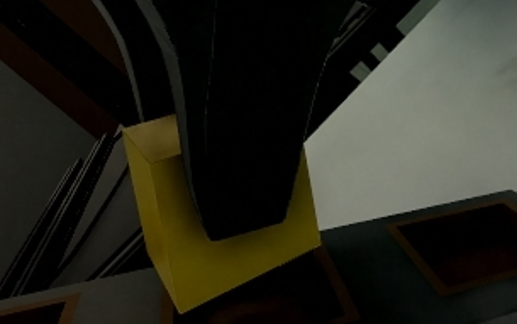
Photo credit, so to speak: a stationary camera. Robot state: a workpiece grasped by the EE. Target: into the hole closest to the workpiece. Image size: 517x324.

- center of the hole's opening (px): [254, 294]
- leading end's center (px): [231, 249]
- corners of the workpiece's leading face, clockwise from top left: [147, 252], [269, 201], [321, 245], [179, 315]
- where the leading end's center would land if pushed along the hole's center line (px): [234, 292]

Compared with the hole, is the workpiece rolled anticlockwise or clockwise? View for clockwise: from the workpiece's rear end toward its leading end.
anticlockwise

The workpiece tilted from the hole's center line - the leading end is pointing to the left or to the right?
right

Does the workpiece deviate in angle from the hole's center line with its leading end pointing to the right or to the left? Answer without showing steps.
right

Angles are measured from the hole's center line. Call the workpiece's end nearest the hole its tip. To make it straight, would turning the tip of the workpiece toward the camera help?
Yes

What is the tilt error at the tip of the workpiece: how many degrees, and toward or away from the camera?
3° away from the camera

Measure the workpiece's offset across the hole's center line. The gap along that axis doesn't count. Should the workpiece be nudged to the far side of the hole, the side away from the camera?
No

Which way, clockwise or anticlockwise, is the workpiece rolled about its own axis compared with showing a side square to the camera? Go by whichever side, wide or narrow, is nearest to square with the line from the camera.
anticlockwise
